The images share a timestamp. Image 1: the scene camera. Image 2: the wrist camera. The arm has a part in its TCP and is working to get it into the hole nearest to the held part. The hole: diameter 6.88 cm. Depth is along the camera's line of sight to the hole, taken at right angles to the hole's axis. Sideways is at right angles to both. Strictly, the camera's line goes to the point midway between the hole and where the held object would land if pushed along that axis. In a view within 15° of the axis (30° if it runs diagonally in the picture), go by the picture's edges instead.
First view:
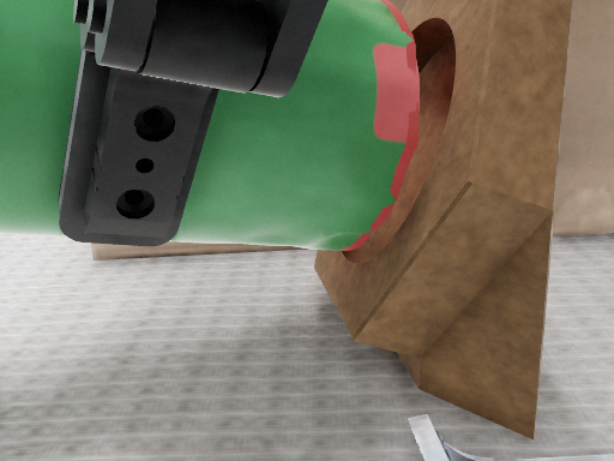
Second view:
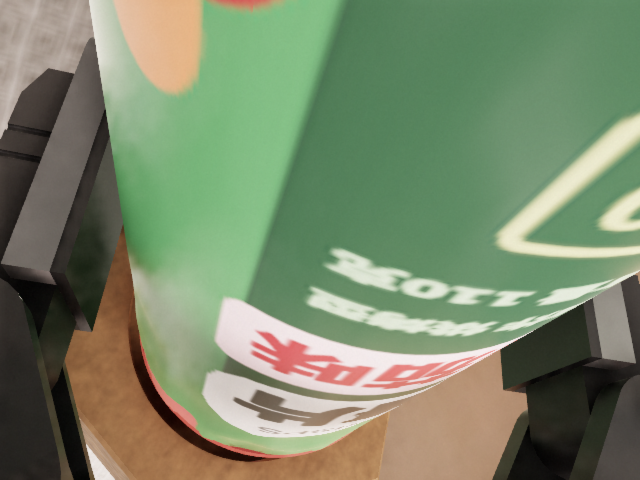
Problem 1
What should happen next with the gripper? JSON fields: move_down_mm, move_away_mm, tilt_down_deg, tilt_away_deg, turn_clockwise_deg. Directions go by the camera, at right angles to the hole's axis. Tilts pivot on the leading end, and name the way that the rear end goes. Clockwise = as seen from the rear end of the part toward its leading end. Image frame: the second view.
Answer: {"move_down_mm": -0.5, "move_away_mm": 0.4, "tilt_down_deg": 13, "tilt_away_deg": 11, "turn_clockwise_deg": 0}
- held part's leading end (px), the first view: (351, 127)
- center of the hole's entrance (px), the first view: (387, 142)
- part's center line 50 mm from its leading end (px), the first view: (166, 100)
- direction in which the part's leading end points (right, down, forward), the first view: [0.90, 0.06, 0.43]
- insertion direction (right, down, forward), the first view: [0.93, 0.28, 0.24]
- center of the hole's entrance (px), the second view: (258, 326)
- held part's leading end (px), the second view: (275, 319)
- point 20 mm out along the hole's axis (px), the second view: (291, 309)
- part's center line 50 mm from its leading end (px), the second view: (322, 226)
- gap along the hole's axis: 11.2 mm
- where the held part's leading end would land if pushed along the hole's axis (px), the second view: (257, 329)
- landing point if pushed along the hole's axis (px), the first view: (389, 140)
